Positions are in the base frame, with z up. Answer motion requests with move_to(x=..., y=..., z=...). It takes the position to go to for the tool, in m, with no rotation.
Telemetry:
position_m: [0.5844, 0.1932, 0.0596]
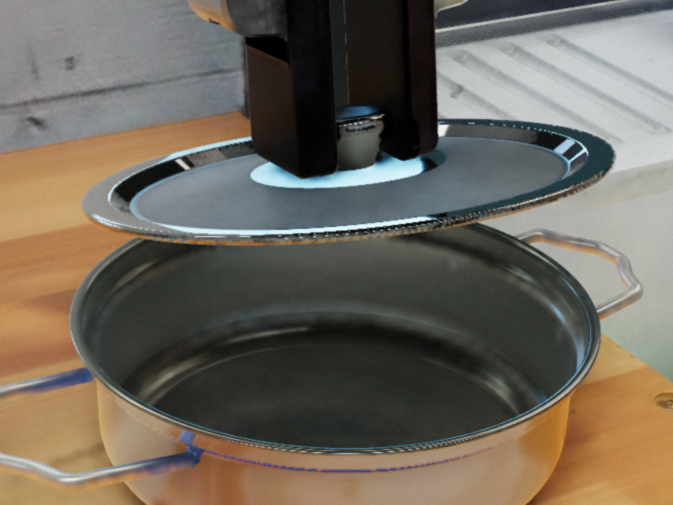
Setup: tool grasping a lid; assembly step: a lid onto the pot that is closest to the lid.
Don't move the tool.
move_to(x=0.5844, y=0.1932, z=0.0596)

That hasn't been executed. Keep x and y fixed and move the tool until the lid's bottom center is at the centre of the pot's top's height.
move_to(x=0.5844, y=0.1932, z=0.0364)
